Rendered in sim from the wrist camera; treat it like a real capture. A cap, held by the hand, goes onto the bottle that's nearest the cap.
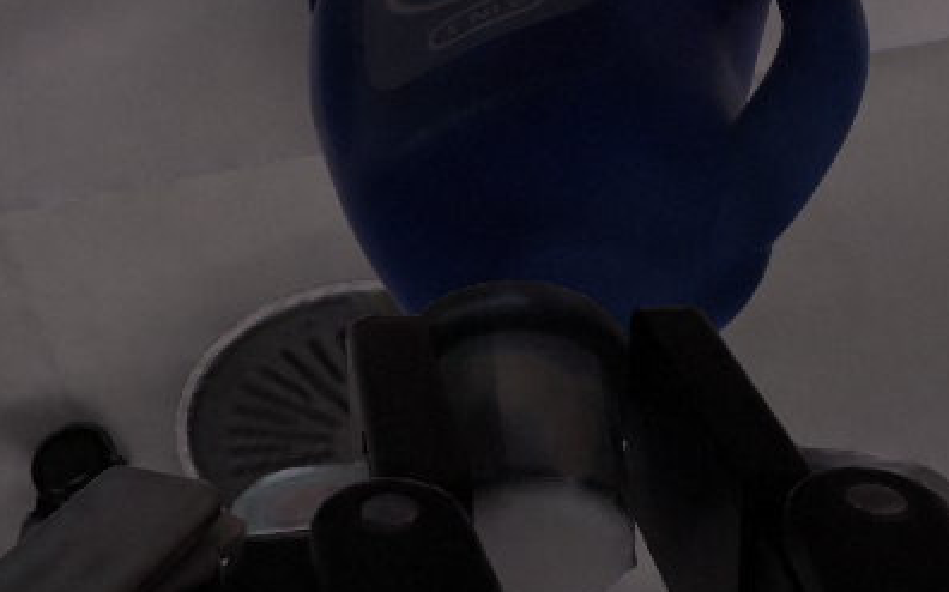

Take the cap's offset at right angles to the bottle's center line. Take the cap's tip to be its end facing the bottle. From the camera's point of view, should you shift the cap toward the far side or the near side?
The far side
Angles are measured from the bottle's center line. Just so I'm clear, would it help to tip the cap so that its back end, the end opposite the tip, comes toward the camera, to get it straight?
No
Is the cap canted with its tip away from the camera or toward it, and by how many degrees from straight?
Tip away from the camera, 2°
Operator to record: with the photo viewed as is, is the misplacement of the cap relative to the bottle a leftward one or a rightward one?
Leftward
